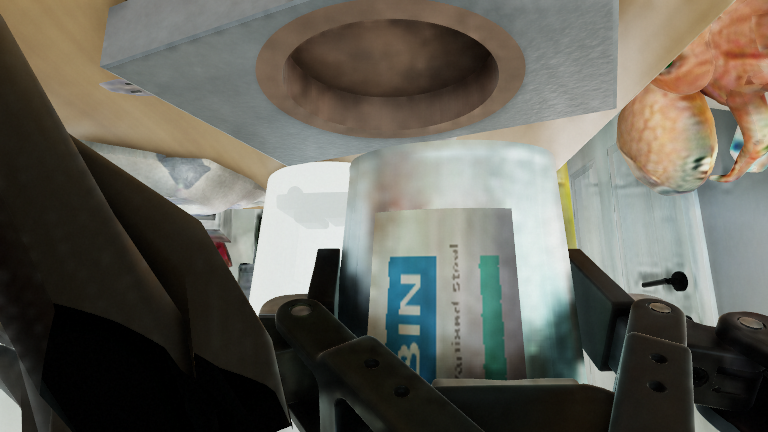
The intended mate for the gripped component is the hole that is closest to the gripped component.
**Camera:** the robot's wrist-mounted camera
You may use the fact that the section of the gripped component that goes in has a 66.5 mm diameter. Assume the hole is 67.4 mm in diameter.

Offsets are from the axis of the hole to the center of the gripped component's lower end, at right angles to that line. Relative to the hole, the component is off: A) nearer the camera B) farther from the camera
B
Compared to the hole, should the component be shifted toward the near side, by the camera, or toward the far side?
Toward the near side, 10.3 mm.
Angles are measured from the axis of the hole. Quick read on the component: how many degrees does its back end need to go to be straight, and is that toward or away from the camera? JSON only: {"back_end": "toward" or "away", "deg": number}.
{"back_end": "toward", "deg": 9}
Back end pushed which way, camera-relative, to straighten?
Toward the camera.
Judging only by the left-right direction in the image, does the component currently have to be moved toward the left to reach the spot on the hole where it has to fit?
Yes
